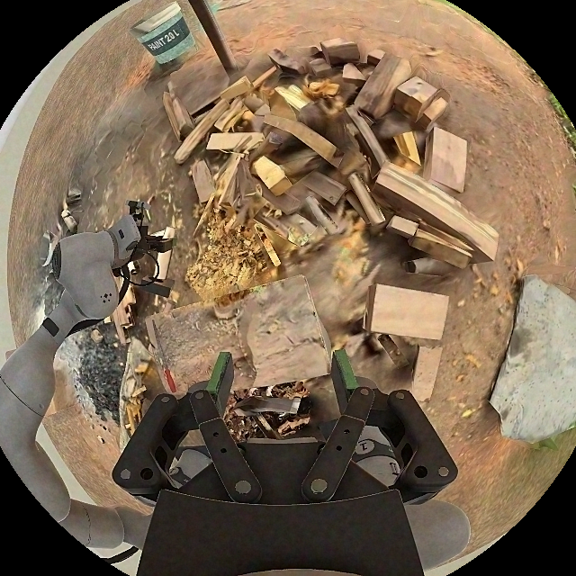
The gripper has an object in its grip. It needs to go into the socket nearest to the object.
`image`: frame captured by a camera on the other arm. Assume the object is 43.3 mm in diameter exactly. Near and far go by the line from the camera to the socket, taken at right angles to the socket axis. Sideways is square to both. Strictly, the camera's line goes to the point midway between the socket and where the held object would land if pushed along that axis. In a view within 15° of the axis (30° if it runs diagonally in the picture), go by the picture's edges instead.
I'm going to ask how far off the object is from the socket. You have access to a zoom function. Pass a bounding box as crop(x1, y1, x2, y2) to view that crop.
crop(110, 210, 210, 310)
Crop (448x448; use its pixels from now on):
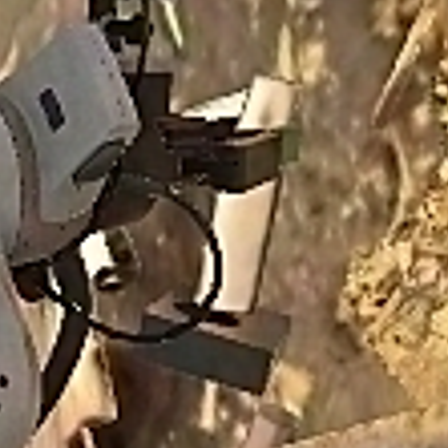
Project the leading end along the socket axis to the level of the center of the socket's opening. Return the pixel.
[220, 321]
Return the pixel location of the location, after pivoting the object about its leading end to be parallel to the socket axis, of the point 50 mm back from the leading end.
[244, 232]
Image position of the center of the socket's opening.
[207, 314]
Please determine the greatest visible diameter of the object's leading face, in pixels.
64 px
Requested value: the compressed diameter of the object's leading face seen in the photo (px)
9 px
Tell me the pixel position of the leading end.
[224, 306]
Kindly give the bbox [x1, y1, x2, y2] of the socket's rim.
[172, 301, 241, 326]
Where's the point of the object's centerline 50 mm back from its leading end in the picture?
[239, 231]
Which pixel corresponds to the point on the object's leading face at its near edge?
[223, 310]
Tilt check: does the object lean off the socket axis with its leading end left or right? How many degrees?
Right, 4°
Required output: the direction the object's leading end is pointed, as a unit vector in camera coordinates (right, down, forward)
[-0.24, 0.97, 0.05]
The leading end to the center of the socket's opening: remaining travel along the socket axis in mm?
Hard to tell from this far: roughly 3 to 74 mm. A closer look would help.
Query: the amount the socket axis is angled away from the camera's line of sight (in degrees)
77°
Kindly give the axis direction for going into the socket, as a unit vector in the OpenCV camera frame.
[-0.34, 0.94, 0.08]
